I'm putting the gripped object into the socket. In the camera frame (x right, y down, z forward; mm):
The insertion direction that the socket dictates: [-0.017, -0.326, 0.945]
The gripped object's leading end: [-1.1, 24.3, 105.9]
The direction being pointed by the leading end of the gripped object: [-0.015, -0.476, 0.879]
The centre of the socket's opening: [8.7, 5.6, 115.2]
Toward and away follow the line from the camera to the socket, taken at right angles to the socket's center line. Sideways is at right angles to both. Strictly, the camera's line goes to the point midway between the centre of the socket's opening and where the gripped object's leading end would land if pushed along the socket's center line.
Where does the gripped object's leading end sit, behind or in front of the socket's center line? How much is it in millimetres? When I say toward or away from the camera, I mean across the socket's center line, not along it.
13.5 mm behind
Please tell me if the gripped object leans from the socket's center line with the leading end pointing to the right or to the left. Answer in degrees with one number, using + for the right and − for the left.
1
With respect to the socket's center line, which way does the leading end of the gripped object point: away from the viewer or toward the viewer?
toward
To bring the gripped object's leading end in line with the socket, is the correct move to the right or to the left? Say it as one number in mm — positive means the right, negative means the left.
11.6
